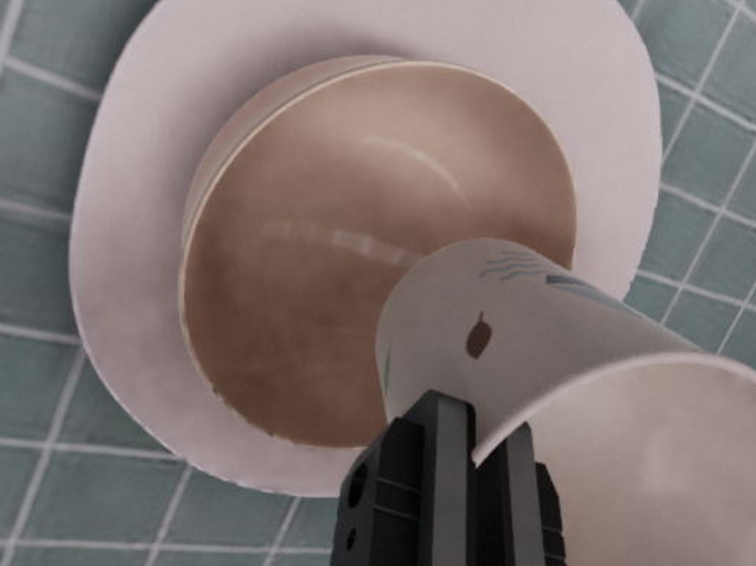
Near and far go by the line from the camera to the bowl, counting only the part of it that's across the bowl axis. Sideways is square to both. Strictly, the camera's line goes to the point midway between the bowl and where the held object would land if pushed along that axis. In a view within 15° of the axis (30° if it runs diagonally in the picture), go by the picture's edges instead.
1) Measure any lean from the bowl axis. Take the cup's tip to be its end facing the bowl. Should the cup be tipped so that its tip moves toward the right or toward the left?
Its tip should move toward the left.
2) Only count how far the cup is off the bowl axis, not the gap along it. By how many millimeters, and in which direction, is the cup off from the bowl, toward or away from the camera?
11.7 mm away from the camera
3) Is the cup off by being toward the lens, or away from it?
Away from the lens, 11.7 mm.
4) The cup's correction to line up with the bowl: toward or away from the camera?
Toward
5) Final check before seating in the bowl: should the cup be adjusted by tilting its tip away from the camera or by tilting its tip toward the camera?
It should be adjusted by tilting its tip 7.3° toward the camera.
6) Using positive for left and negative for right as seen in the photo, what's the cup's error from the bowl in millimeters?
-3.7 mm
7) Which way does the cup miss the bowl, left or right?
right
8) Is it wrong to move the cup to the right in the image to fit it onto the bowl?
Yes
